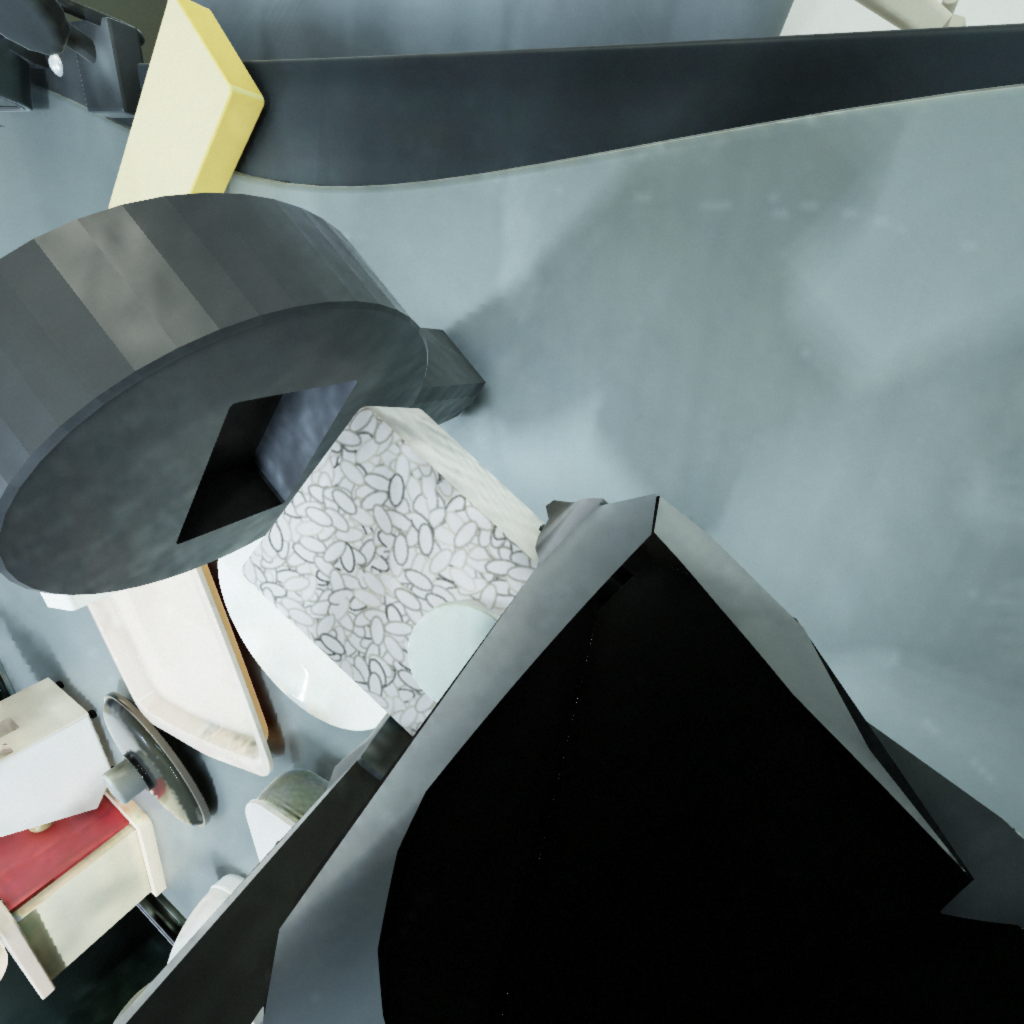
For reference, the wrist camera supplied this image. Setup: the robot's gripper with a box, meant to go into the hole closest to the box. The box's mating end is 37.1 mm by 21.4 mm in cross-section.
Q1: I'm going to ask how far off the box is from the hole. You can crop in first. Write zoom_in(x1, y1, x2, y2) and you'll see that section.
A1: zoom_in(100, 250, 570, 720)
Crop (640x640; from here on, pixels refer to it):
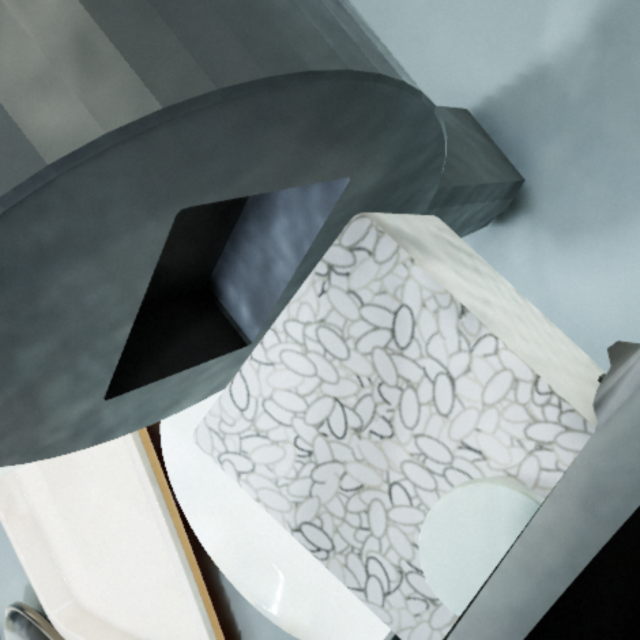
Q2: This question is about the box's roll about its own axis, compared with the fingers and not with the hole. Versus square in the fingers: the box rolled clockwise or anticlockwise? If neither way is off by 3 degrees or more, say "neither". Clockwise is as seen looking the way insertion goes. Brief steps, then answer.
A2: Across its leading end, its midline runs from [241, 415] to [399, 208]
Square in the fingers, that would run from [250, 411] to [392, 208]
So it's rolled about 6° clockwise
Answer: clockwise
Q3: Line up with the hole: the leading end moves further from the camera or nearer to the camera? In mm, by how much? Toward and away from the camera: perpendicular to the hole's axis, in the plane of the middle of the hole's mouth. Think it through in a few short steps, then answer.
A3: Leading end at [316, 318], hole at [223, 292]
Gap along the axis ≈ 8.8 mm
Pushed straight in, it lands at [275, 266]
Its miss has a component of 5.6 px further from the camera
Scale that way ≈ 3.2 px/mm
Offset = 5.6 / 3.2 = 1.7 mm
Answer: nearer, 1.7 mm
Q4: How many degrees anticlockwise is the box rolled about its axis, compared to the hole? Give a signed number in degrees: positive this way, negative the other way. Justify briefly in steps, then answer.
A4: Across its leading end, its midline runs from [241, 415] to [399, 208]
Matched to the hole, that would run from [276, 397] to [367, 215]
So it's rolled about 22° clockwise
Answer: -22
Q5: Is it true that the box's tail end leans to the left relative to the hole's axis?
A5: no
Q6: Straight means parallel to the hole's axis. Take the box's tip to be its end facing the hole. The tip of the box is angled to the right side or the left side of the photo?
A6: It is angled to the left side.
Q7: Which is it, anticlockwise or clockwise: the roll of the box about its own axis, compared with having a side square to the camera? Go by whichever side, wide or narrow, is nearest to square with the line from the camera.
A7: anticlockwise
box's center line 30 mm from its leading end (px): [483, 474]
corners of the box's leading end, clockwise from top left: [357, 206], [432, 210], [286, 397], [185, 438]
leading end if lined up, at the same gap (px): [265, 346]
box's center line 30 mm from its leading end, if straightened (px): [458, 498]
